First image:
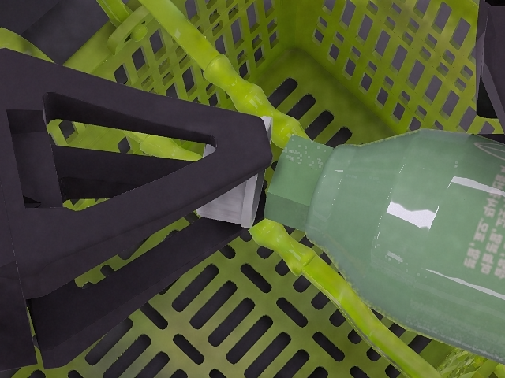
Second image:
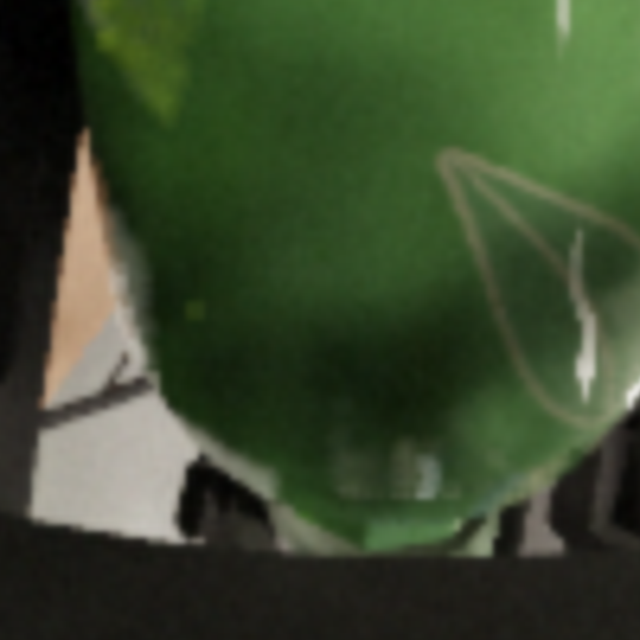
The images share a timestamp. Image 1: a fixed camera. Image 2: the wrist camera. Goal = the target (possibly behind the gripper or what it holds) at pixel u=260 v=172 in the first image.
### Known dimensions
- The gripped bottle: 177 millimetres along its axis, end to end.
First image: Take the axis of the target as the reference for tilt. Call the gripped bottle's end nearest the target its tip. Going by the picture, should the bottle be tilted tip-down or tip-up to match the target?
tip-down
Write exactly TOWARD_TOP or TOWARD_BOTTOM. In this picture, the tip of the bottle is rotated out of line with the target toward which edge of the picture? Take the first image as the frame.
TOWARD_TOP
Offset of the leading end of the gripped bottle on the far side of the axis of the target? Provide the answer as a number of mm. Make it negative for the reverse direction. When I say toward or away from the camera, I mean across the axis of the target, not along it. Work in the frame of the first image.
-0.2
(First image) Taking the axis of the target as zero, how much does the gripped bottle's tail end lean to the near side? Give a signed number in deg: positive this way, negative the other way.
8
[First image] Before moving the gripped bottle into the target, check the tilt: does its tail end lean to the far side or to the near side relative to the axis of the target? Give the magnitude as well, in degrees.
near side, 8°
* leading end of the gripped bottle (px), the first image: (280, 176)
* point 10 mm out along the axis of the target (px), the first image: (295, 179)
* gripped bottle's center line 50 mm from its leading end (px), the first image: (447, 234)
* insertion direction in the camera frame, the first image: [-0.98, -0.19, 0.05]
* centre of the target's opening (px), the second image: (387, 484)
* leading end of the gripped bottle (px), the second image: (386, 471)
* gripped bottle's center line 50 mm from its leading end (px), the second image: (397, 256)
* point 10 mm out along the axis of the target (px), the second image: (381, 462)
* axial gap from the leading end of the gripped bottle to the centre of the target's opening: 5.8 mm
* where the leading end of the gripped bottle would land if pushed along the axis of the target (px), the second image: (389, 484)
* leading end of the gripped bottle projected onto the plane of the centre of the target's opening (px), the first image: (260, 172)
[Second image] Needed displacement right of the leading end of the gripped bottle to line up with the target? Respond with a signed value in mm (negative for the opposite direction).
-0.3
